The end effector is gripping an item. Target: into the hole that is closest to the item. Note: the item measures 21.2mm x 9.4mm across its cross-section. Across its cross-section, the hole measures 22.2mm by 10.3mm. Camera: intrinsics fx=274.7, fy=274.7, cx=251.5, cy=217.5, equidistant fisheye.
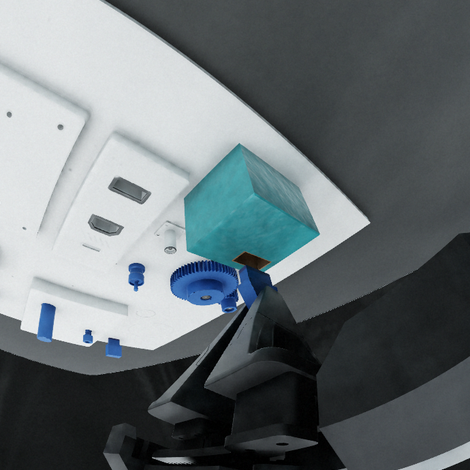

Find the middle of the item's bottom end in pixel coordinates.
[254, 272]

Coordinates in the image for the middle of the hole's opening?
[252, 261]

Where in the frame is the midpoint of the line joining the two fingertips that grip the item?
[264, 295]

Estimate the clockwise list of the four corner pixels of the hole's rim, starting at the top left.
[233, 260], [245, 251], [270, 261], [258, 269]

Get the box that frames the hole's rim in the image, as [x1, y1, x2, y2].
[233, 251, 270, 269]

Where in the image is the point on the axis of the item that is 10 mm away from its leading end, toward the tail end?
[257, 287]

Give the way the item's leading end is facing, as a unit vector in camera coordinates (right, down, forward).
[-0.18, -0.66, 0.73]

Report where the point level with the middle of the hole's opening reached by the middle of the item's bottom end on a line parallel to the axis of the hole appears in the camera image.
[250, 258]

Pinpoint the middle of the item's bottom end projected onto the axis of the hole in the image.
[255, 275]

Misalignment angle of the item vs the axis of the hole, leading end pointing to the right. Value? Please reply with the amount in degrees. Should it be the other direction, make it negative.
0

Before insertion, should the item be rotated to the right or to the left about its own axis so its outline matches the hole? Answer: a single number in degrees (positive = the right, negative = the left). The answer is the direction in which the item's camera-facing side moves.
3

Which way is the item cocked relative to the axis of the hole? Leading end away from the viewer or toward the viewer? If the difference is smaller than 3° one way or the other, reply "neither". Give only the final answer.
Away

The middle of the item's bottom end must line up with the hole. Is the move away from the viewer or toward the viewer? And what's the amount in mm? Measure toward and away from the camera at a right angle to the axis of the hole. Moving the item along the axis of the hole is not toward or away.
3.5 mm away

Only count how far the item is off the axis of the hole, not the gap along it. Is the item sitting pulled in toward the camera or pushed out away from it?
Pulled in toward the camera, 3.5 mm.
